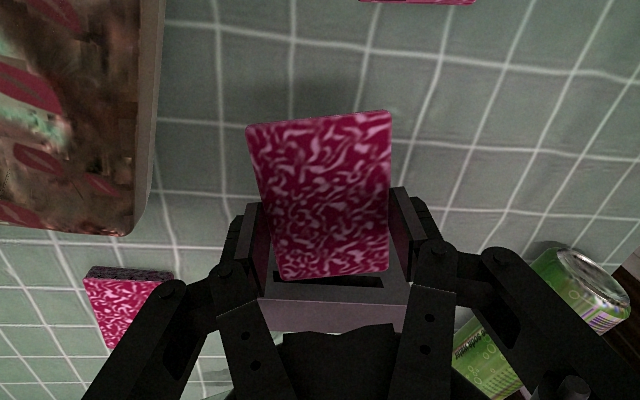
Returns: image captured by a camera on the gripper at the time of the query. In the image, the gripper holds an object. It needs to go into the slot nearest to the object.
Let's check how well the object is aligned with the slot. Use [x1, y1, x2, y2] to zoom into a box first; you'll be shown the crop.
[200, 30, 460, 290]
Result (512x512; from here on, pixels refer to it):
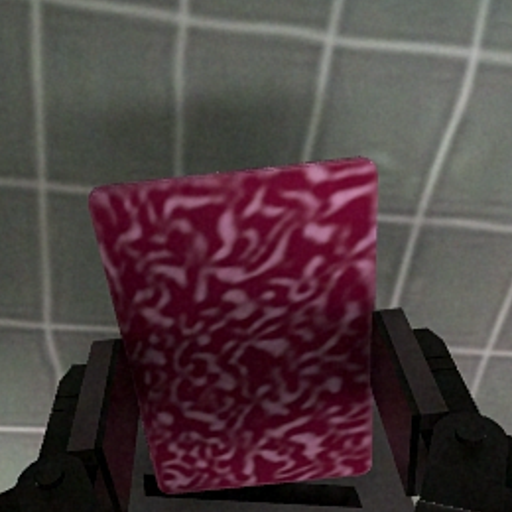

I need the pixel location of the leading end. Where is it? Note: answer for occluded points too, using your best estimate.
(263, 484)

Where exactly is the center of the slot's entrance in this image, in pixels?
(253, 491)

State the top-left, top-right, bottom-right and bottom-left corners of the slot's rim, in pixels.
(143, 473), (356, 486), (362, 508), (142, 496)

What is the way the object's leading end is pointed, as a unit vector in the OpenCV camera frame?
[0.10, 0.81, 0.57]

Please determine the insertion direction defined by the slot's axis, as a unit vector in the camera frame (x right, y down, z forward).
[-0.16, 0.80, 0.57]

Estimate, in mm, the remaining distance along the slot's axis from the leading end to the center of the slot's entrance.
10.3 mm

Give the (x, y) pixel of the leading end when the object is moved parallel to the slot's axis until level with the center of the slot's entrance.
(256, 509)

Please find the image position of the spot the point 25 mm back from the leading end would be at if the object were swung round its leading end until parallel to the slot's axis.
(281, 416)

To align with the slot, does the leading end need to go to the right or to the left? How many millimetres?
2.1 mm left

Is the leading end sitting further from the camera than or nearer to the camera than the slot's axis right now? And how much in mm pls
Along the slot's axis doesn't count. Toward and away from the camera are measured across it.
6.1 mm nearer

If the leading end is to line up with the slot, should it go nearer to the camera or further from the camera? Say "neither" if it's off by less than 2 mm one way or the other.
Further

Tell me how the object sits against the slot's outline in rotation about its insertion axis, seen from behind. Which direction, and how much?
Clockwise, 2 degrees

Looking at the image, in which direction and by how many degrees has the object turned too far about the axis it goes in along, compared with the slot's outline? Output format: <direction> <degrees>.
clockwise 2

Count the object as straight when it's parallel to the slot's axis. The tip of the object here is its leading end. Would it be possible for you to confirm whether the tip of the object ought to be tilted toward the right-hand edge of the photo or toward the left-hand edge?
It ought to be tilted toward the left-hand edge.

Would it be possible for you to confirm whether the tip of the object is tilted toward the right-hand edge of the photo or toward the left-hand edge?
It is tilted toward the right-hand edge.

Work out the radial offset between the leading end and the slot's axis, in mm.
6.5
